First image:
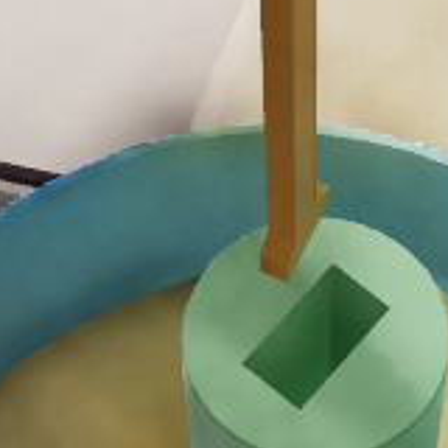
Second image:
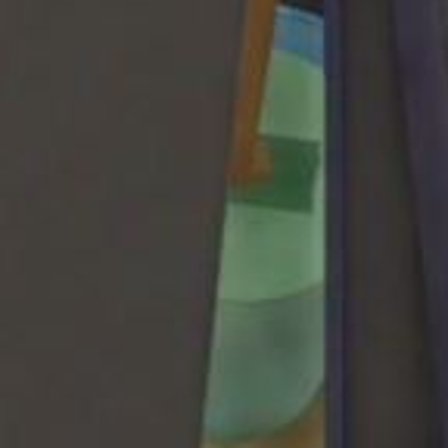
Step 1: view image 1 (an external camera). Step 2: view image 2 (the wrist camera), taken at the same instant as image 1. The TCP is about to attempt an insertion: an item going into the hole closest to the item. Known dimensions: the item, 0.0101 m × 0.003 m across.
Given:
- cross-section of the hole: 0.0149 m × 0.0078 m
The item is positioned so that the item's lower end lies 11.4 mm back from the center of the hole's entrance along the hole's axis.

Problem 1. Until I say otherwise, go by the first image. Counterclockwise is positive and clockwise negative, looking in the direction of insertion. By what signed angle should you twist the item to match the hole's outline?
-15°

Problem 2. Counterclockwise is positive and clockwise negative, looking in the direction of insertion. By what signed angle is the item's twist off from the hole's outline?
+15°

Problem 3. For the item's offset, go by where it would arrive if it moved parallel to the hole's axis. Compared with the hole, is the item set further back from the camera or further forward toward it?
Further back

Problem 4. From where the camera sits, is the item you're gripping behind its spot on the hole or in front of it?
Behind

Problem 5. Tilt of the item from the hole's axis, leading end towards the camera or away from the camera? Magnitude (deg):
0 degrees

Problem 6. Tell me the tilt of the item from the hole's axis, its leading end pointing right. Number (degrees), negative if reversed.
0
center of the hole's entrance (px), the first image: (316, 335)
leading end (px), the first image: (294, 236)
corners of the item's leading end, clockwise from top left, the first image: (301, 190), (329, 201), (287, 283), (259, 271)
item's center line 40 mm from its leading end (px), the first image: (292, 22)
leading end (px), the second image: (217, 175)
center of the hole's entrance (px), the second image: (246, 168)
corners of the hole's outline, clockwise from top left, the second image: (179, 123), (321, 141), (314, 214), (169, 195)
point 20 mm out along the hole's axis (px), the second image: (257, 94)
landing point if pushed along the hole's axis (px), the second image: (212, 214)
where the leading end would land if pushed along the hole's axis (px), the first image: (294, 286)
